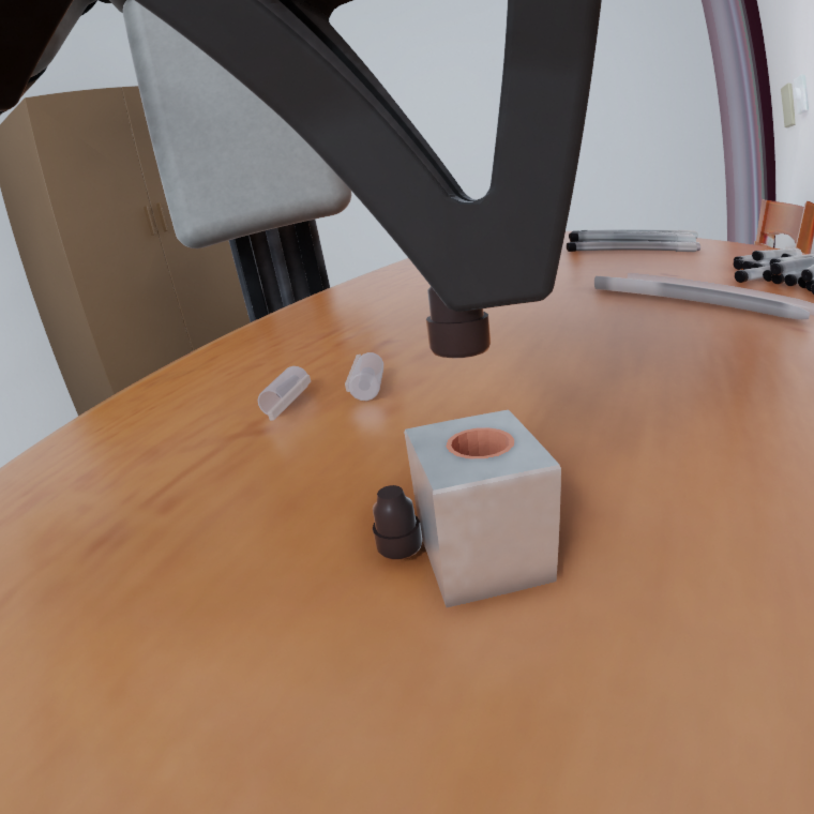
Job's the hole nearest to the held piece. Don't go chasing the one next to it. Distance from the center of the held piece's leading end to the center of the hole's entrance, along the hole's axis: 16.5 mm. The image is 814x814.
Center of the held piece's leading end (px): [460, 352]
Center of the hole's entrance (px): [480, 442]
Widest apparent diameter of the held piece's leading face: 60 px
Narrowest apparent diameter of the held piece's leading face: 17 px
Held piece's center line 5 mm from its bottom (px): [457, 320]
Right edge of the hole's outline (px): [509, 440]
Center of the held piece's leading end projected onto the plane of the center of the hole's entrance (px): [470, 448]
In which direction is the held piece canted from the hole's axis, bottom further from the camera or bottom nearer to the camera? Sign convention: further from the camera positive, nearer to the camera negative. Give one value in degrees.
0
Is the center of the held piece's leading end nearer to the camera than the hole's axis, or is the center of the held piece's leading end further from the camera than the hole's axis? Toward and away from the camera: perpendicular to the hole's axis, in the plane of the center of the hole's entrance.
Nearer
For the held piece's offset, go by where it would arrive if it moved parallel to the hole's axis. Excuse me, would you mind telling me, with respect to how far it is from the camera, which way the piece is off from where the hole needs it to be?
Too near the camera
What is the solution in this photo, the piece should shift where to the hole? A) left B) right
B
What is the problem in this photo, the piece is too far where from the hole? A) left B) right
A
